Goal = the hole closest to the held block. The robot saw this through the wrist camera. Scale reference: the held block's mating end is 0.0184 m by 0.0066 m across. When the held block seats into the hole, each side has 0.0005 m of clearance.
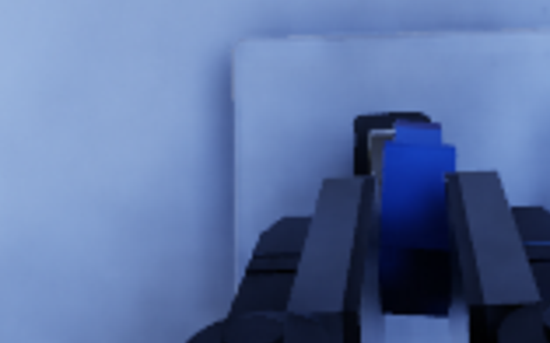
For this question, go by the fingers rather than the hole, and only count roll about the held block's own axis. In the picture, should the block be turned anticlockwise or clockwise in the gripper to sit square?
anticlockwise
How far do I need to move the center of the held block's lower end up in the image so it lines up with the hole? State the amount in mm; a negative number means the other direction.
-2.0
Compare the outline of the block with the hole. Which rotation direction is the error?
Clockwise
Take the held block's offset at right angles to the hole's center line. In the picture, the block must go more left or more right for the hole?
More left
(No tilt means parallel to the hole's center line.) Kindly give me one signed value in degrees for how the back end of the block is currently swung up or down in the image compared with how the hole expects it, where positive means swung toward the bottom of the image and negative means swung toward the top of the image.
+29°
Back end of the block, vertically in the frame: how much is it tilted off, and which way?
29°, down
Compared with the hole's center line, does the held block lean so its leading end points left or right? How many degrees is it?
0°
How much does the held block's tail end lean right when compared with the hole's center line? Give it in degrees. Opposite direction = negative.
0
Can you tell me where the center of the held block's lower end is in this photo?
x=414, y=178
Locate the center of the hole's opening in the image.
x=394, y=191
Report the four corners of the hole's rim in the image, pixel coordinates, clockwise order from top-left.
x=368, y=129, x=416, y=127, x=420, y=254, x=372, y=255
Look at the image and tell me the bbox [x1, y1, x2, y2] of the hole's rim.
[368, 127, 420, 255]
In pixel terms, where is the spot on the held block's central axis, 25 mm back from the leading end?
x=415, y=277
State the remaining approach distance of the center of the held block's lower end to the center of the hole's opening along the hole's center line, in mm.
Can't tell exactly from nearly end-on: probably 1 to 16 mm. A side view would help.
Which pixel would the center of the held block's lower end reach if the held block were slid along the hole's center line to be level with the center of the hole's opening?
x=413, y=178
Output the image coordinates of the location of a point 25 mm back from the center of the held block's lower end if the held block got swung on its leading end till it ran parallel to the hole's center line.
x=416, y=175
